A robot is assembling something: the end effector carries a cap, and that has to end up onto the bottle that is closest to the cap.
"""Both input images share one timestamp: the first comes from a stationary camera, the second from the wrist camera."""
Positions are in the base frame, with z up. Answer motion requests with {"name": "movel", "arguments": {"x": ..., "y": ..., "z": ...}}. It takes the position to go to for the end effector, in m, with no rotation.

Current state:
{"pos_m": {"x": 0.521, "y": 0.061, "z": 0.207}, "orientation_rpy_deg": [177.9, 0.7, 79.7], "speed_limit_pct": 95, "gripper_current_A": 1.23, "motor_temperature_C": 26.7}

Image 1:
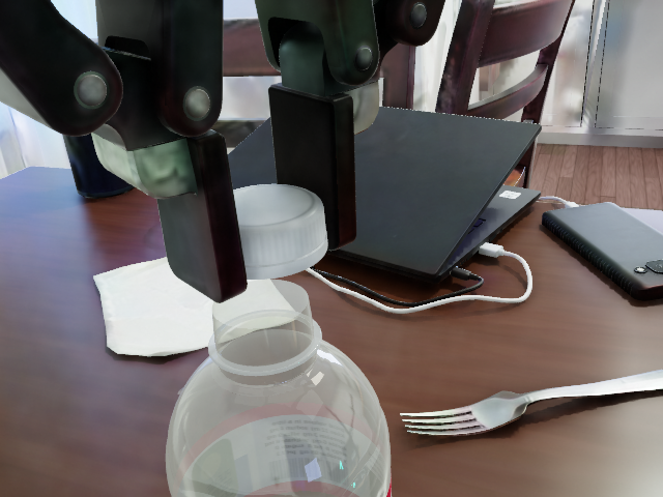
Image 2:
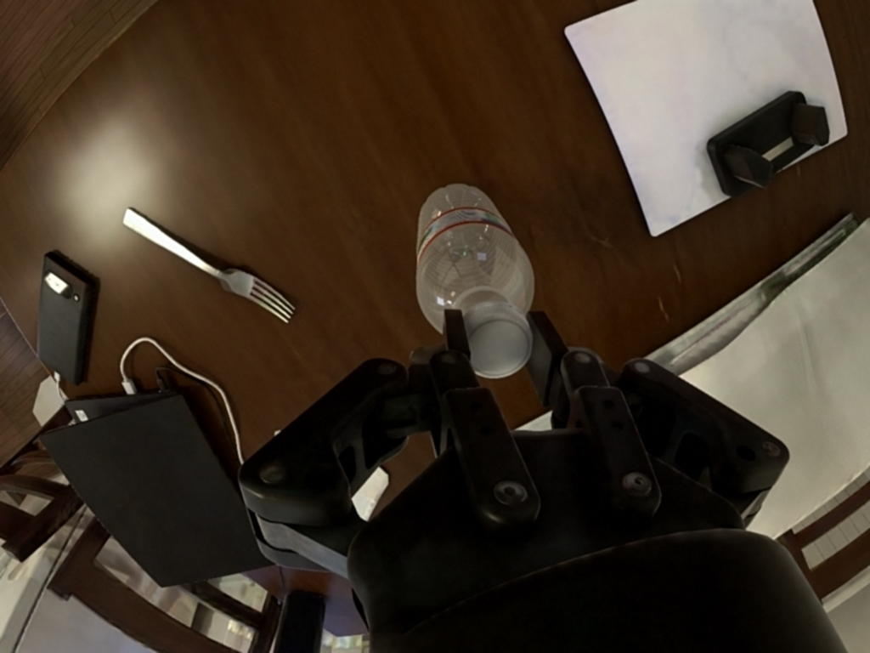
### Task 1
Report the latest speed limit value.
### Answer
95%
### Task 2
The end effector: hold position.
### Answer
{"name": "movel", "arguments": {"x": 0.521, "y": 0.061, "z": 0.207}}
